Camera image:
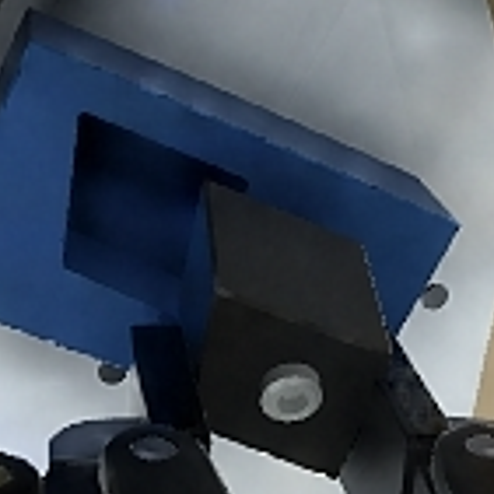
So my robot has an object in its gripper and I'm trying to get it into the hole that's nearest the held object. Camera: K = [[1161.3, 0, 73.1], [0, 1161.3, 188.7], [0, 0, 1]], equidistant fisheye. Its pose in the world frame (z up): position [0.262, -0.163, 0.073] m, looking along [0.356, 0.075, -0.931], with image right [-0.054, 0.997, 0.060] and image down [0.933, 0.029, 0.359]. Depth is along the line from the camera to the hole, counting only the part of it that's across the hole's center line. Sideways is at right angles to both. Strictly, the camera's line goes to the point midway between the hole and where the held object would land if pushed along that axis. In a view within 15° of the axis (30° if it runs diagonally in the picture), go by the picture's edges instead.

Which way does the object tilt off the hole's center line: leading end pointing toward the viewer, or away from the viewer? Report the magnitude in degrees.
Toward, 10 degrees
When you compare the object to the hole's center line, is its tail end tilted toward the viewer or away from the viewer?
Away
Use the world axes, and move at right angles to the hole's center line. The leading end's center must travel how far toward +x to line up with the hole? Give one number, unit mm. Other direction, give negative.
-5.8
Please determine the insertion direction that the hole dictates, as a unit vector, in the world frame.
[0.00, 0.00, -1.00]
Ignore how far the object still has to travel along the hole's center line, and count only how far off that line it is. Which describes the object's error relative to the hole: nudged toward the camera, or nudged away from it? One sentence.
It's nudged away from the camera.
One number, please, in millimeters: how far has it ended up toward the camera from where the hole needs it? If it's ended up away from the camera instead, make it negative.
-12.5 mm
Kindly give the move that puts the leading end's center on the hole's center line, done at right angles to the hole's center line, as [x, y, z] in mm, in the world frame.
[-5.8, -16.9, 0.0]
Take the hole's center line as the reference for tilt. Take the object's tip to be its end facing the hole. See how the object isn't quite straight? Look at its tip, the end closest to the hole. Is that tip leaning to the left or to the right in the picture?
Right
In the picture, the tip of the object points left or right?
right
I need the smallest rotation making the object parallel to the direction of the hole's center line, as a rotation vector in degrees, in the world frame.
[-5, -13, 0]
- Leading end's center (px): (263, 277)
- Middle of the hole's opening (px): (149, 226)
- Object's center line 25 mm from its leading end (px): (282, 395)
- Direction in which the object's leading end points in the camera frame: [0.03, -0.56, 0.83]
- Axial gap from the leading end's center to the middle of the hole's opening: 4.3 mm
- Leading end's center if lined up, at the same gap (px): (153, 238)
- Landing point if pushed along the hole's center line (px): (257, 264)
